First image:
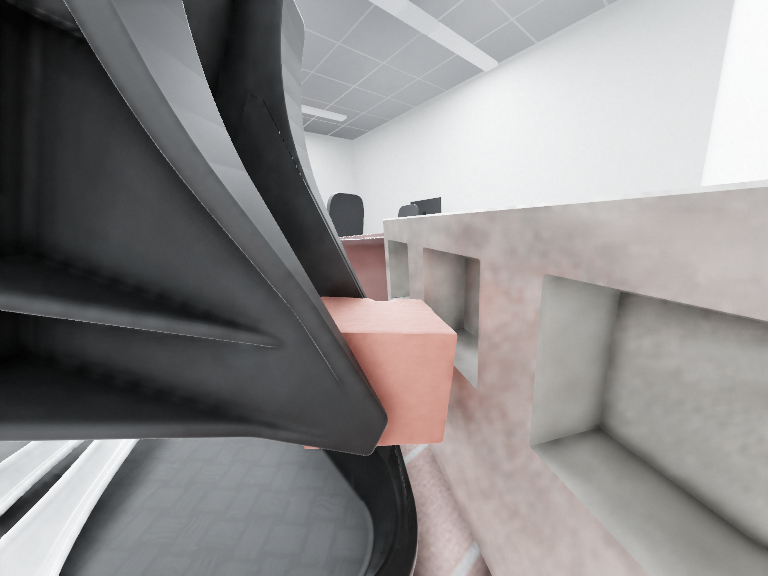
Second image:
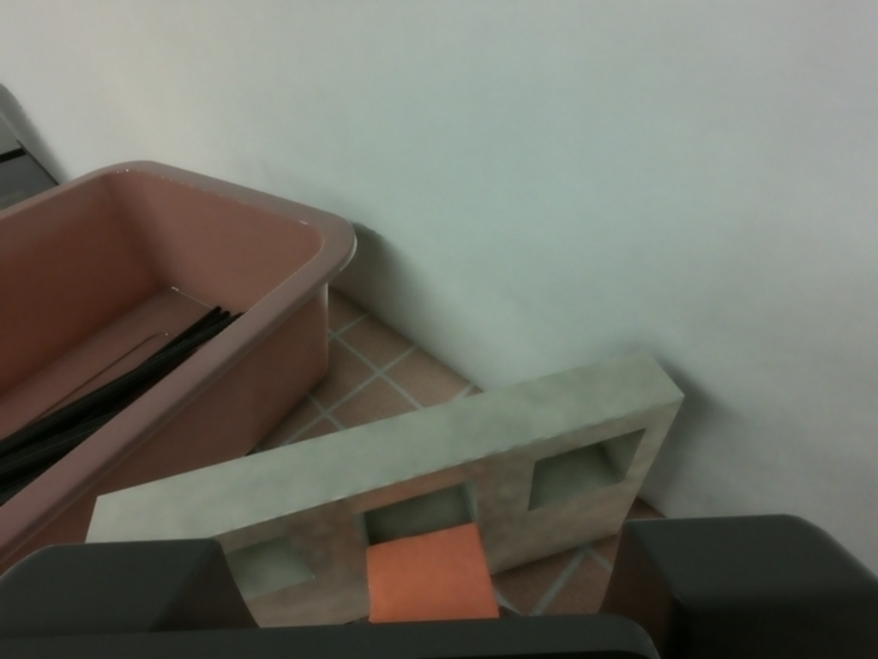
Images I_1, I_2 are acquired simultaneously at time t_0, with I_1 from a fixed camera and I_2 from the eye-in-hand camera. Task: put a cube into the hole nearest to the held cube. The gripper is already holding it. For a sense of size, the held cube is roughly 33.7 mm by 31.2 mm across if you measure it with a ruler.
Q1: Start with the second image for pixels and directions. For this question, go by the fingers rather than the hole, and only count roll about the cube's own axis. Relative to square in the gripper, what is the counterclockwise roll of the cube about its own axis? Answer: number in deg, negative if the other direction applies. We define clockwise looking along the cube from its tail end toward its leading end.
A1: 5.1
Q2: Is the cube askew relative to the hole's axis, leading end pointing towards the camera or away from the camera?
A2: away
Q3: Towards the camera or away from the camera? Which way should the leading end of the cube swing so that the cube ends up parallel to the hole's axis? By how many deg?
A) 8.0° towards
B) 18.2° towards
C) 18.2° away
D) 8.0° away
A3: A
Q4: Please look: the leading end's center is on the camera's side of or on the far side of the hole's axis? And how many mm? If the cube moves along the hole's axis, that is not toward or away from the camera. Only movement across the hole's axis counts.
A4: far side, 17.2 mm
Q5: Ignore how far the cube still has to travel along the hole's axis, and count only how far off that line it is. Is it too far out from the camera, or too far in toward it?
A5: Too far out from the camera, 17.2 mm.
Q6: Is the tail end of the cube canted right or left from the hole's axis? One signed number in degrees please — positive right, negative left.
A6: -5.3
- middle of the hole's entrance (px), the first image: (445, 306)
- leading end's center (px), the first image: (432, 360)
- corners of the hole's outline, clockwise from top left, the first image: (422, 246), (480, 259), (477, 390), (425, 334)
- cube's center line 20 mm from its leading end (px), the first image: (368, 360)
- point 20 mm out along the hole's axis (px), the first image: (380, 316)
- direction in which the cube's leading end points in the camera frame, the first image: [0.99, 0.04, 0.14]
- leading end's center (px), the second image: (428, 558)
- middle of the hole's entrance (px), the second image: (420, 522)
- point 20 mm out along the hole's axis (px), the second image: (438, 592)
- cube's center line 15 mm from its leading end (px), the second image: (435, 608)
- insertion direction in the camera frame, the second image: [-0.27, -0.66, 0.70]
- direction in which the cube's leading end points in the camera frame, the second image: [-0.16, -0.57, 0.80]
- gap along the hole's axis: 4.6 mm
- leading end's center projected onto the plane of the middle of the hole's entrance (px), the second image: (424, 544)
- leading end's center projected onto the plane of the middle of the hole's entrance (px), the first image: (445, 358)
